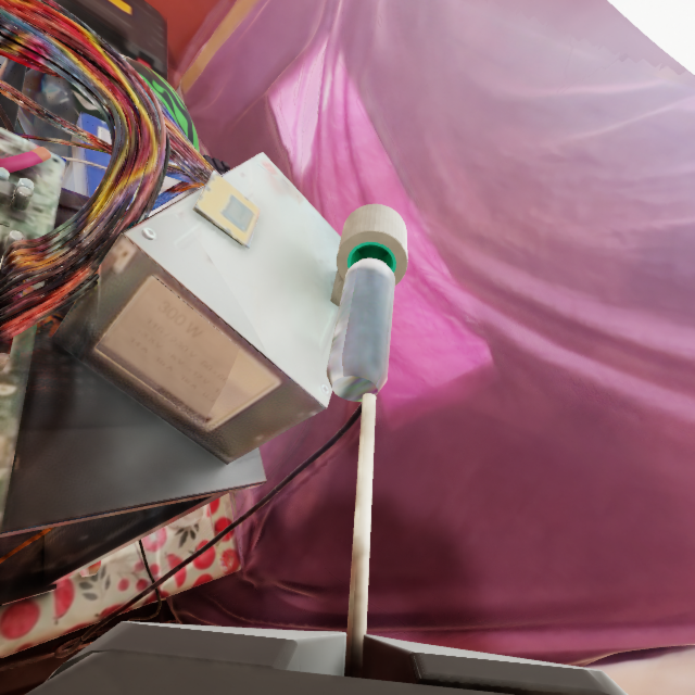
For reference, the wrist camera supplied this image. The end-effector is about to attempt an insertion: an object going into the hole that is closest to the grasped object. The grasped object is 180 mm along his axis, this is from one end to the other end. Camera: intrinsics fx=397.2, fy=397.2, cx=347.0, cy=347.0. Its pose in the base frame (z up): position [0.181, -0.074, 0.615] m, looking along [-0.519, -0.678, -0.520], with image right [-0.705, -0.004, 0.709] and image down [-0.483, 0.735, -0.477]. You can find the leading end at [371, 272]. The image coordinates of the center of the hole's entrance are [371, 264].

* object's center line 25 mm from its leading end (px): [367, 312]
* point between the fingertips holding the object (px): [353, 666]
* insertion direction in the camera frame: [0.09, -0.67, 0.74]
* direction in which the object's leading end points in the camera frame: [0.11, -0.77, 0.63]
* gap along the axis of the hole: 34.0 mm
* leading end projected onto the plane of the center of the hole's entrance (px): [374, 237]
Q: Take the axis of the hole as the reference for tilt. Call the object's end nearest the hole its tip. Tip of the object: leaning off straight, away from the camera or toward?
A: Toward
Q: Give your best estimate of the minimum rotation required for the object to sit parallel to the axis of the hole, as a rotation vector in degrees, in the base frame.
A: [7, -1, -5]
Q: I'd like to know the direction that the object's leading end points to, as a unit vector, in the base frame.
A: [-0.03, -0.99, 0.11]
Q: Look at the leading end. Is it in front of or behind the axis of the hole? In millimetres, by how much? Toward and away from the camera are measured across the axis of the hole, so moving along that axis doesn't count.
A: 15.3 mm in front
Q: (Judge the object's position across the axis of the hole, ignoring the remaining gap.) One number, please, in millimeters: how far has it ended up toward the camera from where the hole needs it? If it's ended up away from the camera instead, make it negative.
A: +15.3 mm
